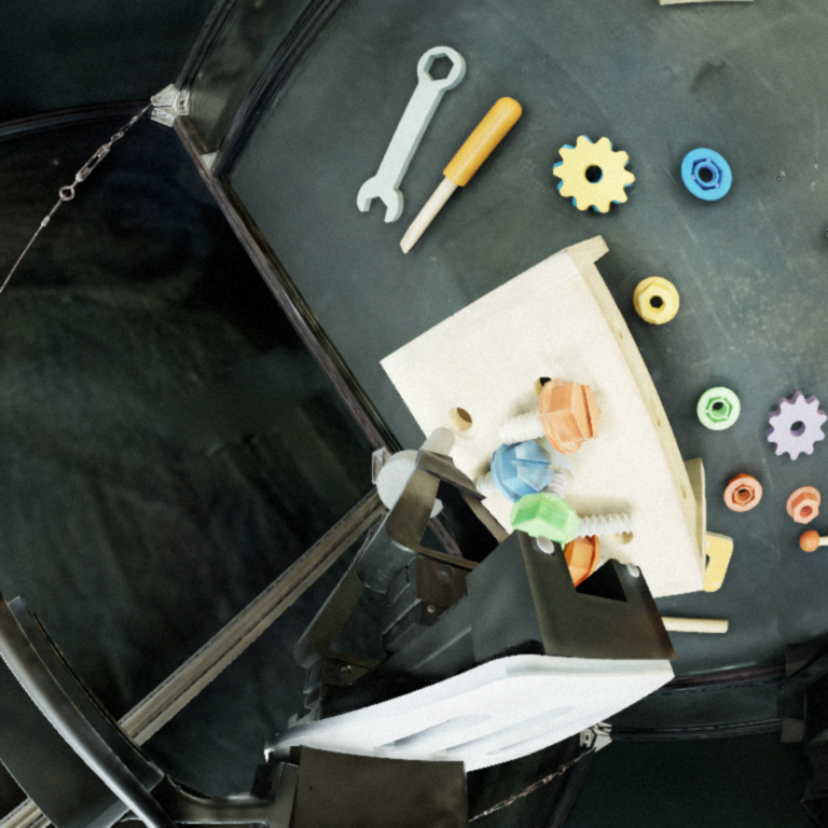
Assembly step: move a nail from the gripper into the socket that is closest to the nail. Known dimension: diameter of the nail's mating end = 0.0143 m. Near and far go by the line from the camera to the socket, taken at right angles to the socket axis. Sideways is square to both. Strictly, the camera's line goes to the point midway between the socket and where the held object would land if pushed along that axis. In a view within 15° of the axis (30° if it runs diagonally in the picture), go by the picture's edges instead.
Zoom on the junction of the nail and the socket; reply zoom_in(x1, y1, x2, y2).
zoom_in(390, 380, 500, 490)
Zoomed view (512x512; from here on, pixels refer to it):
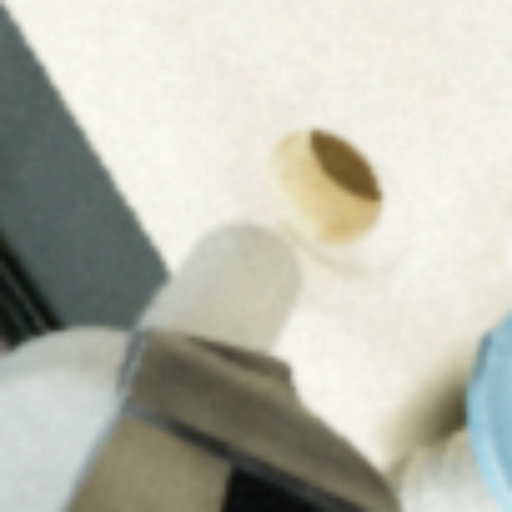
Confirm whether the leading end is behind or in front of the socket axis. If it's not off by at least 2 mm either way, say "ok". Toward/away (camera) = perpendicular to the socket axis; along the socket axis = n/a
behind
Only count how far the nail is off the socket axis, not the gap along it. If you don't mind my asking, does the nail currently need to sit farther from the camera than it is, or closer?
closer
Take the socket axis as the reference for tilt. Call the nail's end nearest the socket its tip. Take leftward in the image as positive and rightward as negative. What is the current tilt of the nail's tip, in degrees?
6°
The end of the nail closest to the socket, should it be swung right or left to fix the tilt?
It should be swung right.
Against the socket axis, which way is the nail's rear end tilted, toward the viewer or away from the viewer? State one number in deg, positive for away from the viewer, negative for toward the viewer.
-13
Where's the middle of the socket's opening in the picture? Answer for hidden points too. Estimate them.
[323, 188]
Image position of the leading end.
[246, 274]
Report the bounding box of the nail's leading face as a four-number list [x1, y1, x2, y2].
[189, 220, 303, 326]
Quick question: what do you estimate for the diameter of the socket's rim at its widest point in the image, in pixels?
129 px
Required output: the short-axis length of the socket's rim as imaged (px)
99 px
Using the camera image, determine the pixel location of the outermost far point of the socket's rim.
[289, 223]
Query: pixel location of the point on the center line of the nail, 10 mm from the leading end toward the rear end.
[222, 312]
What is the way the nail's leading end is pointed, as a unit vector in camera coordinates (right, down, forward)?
[0.33, -0.38, 0.86]
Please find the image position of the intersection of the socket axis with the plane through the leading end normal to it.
[282, 230]
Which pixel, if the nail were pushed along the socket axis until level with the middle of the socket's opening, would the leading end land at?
[287, 231]
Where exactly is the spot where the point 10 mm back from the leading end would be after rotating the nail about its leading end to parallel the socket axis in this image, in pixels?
[204, 316]
